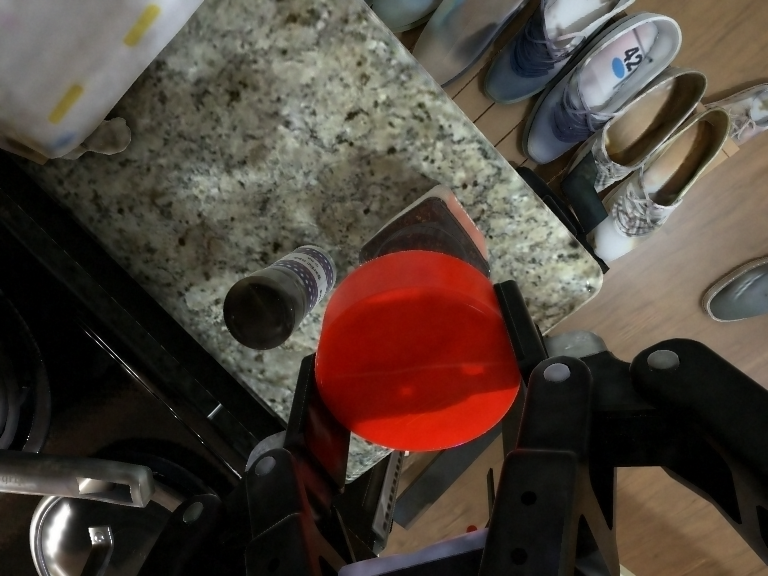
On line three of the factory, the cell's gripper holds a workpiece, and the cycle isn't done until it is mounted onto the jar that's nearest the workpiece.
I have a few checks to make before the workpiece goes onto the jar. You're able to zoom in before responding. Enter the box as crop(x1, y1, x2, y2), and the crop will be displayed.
crop(140, 110, 540, 510)
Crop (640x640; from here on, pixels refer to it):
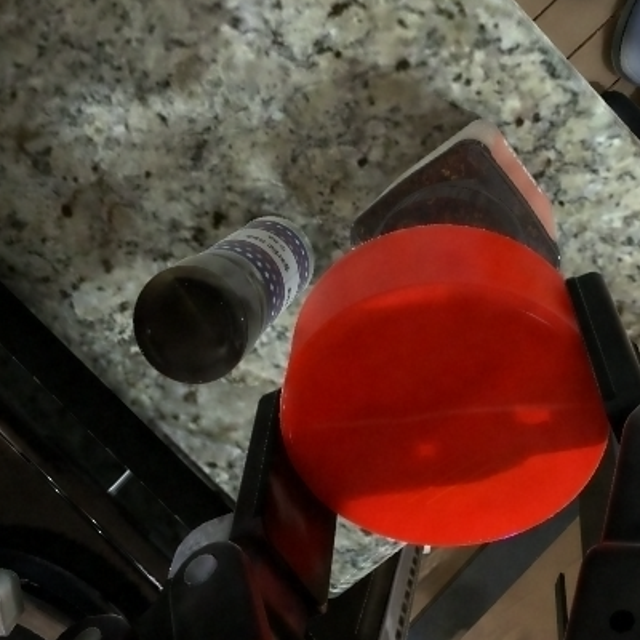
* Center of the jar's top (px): (443, 279)
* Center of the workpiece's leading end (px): (439, 355)
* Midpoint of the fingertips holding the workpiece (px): (443, 360)
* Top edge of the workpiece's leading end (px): (443, 221)
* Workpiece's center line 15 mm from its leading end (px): (441, 405)
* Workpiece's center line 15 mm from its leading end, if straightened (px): (430, 386)
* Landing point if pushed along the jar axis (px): (471, 243)
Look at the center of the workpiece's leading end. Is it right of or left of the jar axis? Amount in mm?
8 mm right
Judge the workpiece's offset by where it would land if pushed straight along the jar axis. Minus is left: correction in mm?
-8 mm
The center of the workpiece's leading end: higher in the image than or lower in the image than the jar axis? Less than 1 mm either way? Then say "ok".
Higher
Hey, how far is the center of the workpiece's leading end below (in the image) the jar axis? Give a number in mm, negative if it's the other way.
-11
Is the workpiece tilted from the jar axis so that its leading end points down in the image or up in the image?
Up
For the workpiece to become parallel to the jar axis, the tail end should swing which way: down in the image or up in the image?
Up
